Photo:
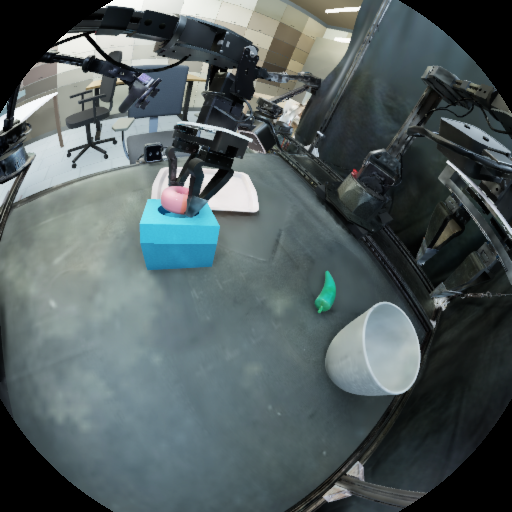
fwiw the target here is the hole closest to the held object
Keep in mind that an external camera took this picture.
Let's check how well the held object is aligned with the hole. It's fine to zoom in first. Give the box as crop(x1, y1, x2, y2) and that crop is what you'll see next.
crop(130, 160, 230, 260)
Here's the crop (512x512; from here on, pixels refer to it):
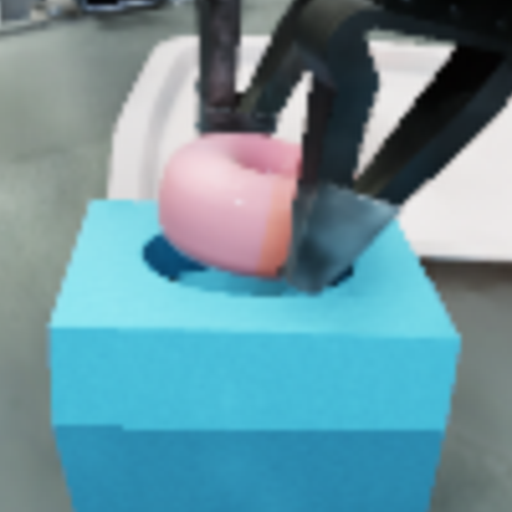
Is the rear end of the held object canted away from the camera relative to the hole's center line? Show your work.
If it were straight, the held object would be seen about 71° from end-on
It's seen about 68° from end-on
Its rear end leans 71 - 68 = 3° towards the camera, so its leading end points away from the camera
Answer: No
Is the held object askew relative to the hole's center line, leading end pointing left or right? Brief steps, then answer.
Leading end at (252, 246)
20 mm back along its center line: (266, 180)
If it were straight, that would be at (259, 178)
The difference has a component of 7.1 px right
At about 3.55 px/mm, that's 7.1 / 3.55 = 2.0 mm
Its rear end leans asin(2.0 / 20) = 6° that way, so its leading end points left
Answer: Left
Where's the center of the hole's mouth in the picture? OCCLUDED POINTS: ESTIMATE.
(248, 255)
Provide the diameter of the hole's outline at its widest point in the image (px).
215
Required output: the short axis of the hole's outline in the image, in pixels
74
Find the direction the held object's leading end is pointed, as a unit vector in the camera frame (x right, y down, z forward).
[-0.34, 0.81, 0.48]
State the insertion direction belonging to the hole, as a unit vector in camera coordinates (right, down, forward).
[-0.24, 0.84, 0.48]
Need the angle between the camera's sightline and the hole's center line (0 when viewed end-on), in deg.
70
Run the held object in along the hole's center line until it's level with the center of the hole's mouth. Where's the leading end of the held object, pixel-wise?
(251, 255)
